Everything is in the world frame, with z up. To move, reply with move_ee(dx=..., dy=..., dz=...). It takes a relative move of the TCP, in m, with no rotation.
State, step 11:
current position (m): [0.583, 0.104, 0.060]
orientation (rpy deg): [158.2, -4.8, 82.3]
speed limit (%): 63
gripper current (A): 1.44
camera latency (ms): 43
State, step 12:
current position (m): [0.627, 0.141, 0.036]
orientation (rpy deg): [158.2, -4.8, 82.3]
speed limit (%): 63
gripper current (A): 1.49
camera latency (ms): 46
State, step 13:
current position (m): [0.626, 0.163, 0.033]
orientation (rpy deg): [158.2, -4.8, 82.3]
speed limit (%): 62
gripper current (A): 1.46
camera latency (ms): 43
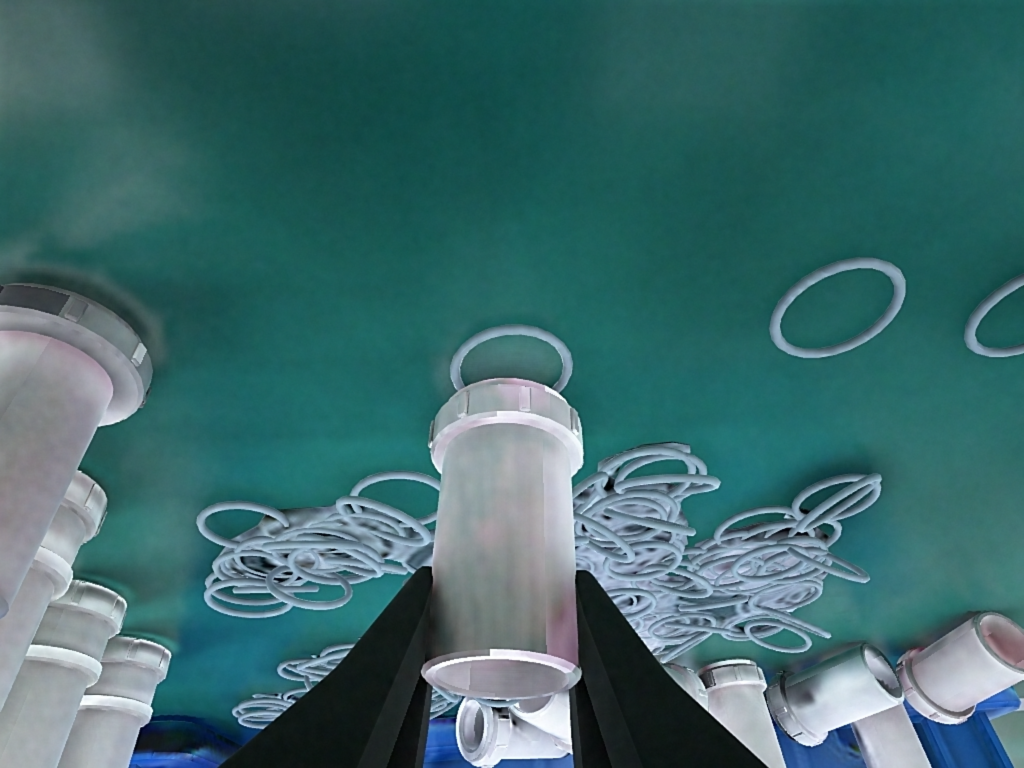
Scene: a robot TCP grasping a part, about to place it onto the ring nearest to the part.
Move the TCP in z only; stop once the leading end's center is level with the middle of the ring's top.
move_ee(dx=0.000, dy=0.000, dz=-0.003)
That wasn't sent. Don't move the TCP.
move_ee(dx=0.000, dy=0.000, dz=0.000)
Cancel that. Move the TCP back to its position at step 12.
move_ee(dx=0.001, dy=-0.022, dz=0.003)
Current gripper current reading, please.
1.46 A
